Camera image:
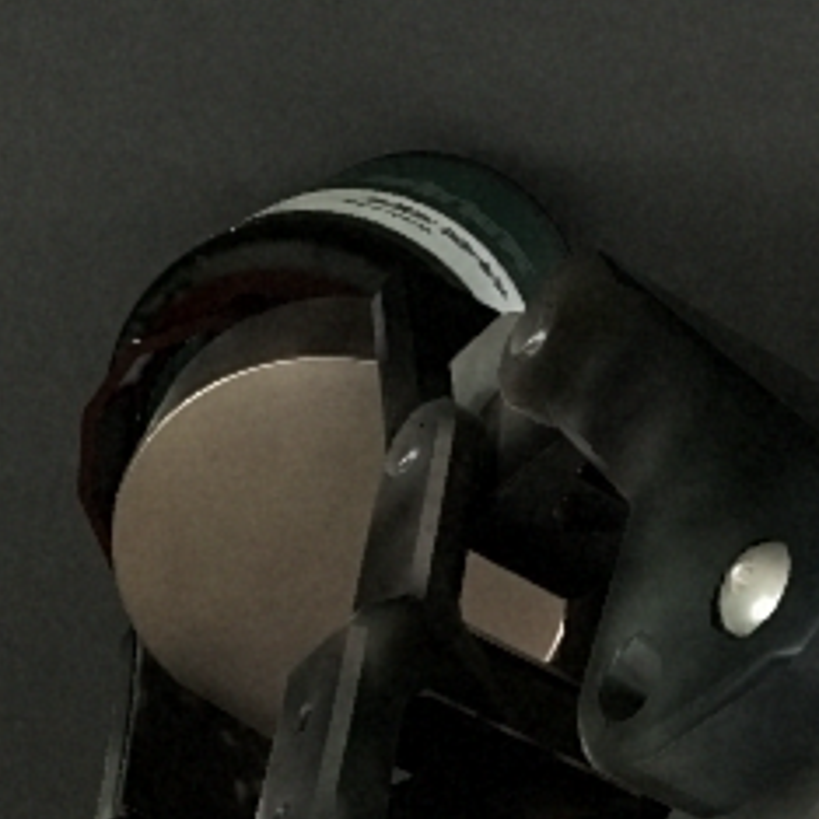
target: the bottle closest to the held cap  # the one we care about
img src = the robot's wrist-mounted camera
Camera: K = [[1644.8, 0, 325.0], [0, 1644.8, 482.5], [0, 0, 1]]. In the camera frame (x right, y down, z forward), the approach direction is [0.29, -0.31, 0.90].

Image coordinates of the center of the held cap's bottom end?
(357, 497)
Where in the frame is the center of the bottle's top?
(235, 488)
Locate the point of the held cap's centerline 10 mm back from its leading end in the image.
(347, 536)
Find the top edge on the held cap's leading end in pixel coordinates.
(354, 294)
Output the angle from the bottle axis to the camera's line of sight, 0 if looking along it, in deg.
28
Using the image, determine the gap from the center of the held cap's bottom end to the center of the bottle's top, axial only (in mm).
12
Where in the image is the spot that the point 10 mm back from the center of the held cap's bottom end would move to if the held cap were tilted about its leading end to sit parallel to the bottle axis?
(334, 523)
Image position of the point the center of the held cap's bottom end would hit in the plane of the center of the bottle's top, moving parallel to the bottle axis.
(382, 467)
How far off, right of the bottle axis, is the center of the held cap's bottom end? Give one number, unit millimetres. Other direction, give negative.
+21
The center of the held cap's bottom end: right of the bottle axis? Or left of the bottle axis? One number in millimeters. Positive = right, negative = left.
+21
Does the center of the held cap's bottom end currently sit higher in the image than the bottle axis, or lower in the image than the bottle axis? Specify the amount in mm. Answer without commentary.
5 mm higher
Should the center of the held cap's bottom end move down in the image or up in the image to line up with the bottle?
Down
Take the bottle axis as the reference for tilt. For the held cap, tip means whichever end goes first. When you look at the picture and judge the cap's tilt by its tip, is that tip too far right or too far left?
The tip is too far left.
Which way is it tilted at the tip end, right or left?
left
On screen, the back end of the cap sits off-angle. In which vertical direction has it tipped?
Down
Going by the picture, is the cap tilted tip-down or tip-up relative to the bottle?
tip-up
